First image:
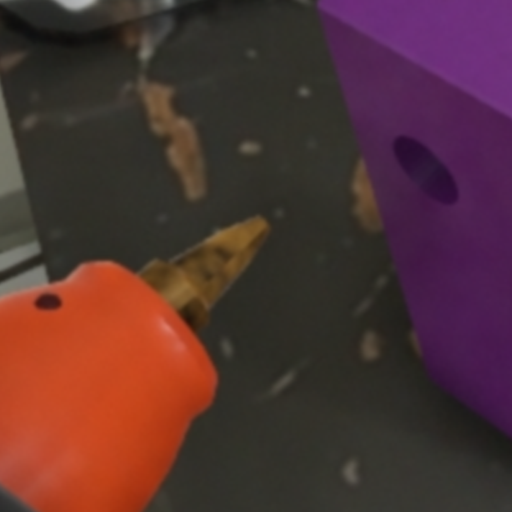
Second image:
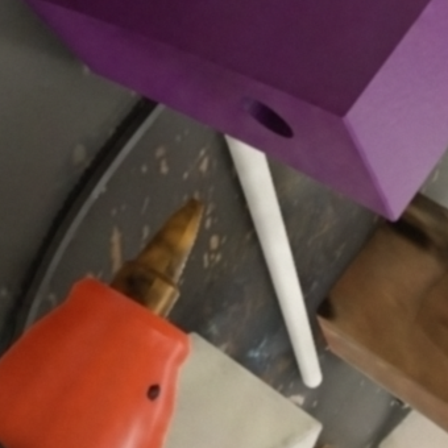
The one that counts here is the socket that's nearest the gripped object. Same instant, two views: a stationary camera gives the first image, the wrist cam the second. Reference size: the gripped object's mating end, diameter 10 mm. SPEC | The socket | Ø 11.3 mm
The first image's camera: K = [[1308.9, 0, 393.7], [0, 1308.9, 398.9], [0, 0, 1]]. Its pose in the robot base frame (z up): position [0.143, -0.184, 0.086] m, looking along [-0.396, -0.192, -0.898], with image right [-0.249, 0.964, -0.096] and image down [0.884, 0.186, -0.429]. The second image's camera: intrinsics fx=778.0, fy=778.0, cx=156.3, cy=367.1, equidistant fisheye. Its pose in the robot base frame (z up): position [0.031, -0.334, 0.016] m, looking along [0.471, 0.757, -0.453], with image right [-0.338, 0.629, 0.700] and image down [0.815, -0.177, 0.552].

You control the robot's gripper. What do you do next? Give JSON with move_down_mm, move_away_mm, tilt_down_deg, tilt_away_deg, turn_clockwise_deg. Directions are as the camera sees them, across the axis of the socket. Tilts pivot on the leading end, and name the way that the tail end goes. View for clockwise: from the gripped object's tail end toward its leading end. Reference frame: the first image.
{"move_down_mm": 9.2, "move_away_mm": -0.4, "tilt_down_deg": 3, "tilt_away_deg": 6, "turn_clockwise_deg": 0}

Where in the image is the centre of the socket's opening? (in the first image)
(425, 170)

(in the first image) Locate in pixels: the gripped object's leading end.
(263, 223)

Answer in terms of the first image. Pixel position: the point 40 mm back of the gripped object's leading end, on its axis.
(10, 433)

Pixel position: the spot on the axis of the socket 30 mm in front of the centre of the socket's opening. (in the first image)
(262, 328)

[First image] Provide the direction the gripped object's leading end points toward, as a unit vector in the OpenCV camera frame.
[0.68, -0.64, 0.36]

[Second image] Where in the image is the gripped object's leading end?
(197, 201)

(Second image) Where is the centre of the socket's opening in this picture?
(266, 117)

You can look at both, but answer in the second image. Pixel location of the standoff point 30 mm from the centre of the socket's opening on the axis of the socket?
(162, 255)

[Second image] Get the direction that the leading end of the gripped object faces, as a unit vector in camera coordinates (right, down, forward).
[0.51, -0.86, -0.01]

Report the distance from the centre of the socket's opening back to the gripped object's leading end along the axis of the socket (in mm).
20.6 mm

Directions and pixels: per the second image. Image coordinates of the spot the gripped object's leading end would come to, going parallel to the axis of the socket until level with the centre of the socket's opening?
(272, 102)

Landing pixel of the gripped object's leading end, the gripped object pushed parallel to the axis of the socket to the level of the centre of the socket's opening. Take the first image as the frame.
(376, 118)
